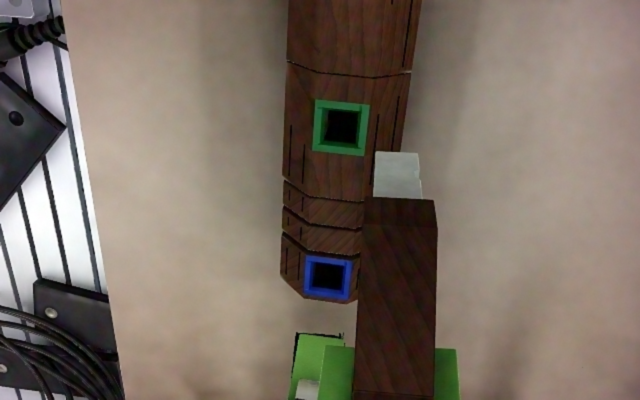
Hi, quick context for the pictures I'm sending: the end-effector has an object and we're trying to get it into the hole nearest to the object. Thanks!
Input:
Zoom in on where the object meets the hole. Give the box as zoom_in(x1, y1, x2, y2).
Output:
zoom_in(310, 30, 590, 310)
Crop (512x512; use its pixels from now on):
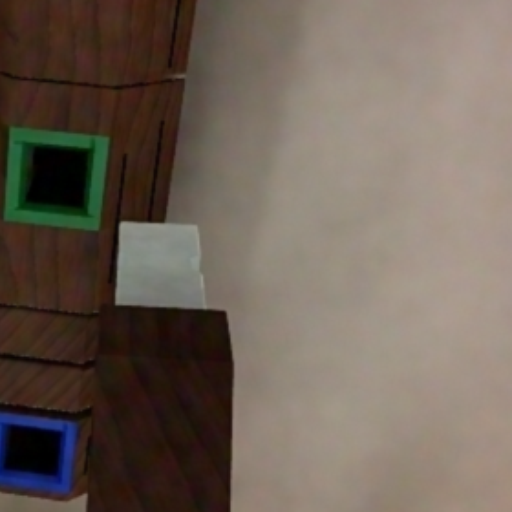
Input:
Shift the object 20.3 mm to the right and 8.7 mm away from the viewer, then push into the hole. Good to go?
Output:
No. That move goes the wrong way. Tilt the object's tail end 4.5° toward the viewer, pivoting on its leading end. Twist it 3.7° clockwise, as seen from its tail end. Shift the object 20.3 mm to the left and 8.7 mm away from the viewer. Then slide it straight in.
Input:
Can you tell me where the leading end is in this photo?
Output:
(155,247)
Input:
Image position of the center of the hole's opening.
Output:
(55,179)
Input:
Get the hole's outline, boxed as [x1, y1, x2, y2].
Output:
[20, 144, 91, 214]
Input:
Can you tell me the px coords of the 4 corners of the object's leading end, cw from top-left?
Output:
(126,217), (190,220), (184,276), (123,273)
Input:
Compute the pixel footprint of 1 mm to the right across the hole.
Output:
4.7
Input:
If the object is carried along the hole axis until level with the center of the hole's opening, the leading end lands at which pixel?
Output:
(157,155)
